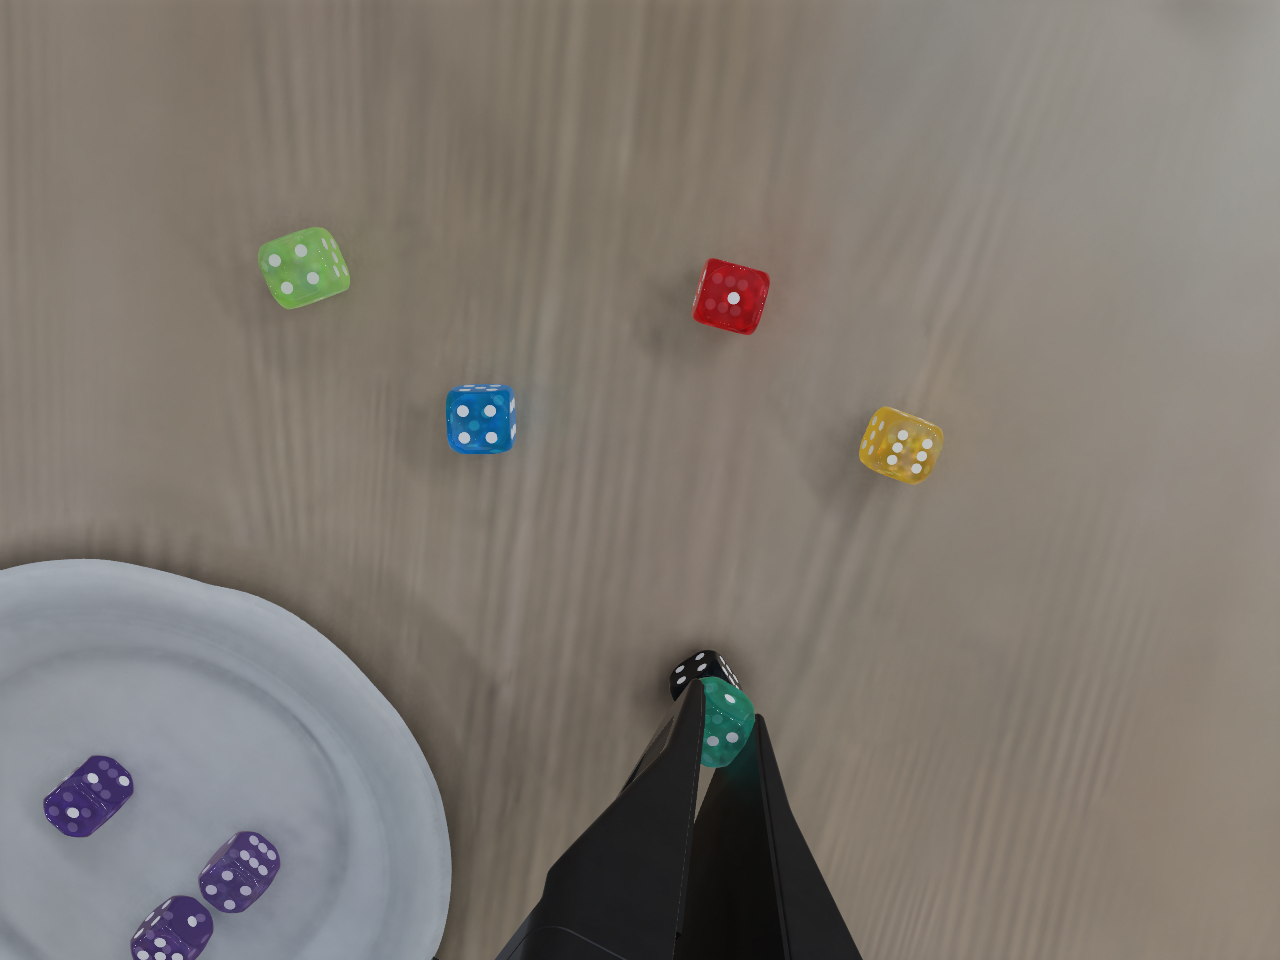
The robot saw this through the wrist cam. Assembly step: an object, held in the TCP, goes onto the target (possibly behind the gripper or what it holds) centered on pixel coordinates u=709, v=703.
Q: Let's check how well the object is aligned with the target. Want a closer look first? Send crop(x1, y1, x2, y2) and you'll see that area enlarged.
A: crop(620, 600, 780, 760)
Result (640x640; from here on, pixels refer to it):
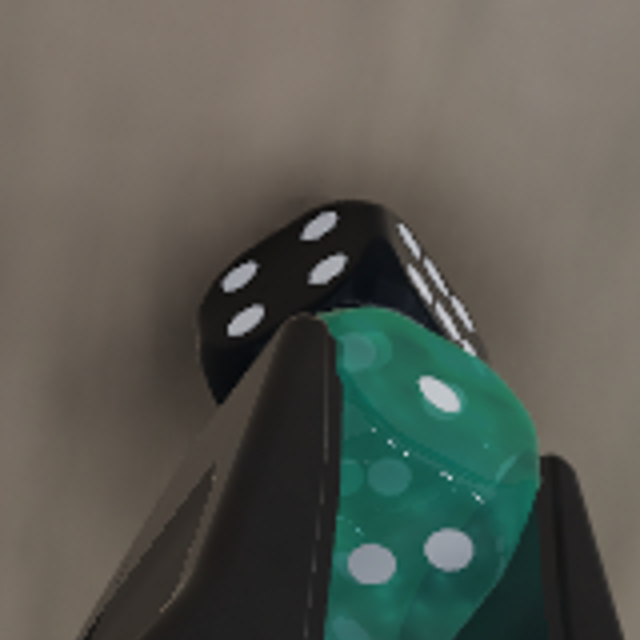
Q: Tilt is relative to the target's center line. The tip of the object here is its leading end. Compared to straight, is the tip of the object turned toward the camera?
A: Yes
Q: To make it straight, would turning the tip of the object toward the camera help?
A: No
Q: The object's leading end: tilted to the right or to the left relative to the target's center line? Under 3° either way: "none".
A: Right
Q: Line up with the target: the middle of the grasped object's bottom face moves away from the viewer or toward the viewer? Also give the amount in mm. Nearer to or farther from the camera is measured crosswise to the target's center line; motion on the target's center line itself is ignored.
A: Away, 4.9 mm
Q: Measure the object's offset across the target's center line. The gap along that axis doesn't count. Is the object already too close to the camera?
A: Yes
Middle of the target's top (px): (356,414)
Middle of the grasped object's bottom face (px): (371,414)
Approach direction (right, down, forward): [-0.02, -0.25, 0.97]
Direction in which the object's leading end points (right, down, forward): [0.07, -0.34, 0.94]
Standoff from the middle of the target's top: 9.4 mm
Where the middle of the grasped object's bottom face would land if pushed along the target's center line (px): (356,337)
